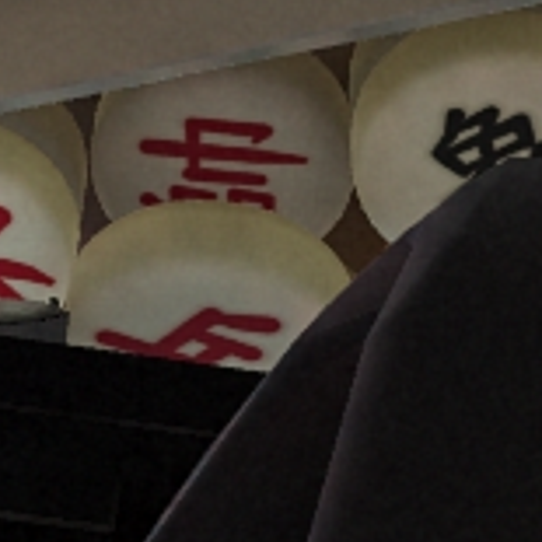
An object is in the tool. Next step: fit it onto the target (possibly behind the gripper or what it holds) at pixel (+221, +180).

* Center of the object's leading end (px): x=212, y=285
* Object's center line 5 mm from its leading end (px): x=208, y=327
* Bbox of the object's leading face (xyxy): [72, 190, 353, 370]
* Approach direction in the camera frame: [0.05, -0.67, 0.74]
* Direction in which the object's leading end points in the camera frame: [0.07, -0.78, 0.63]

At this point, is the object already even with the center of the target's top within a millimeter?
No
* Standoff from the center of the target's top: 15 mm
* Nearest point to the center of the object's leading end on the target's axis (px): x=215, y=284

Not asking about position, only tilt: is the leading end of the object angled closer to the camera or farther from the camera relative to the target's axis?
Closer

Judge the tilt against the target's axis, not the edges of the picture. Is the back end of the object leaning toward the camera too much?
No

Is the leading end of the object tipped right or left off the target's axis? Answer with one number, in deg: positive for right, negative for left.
1
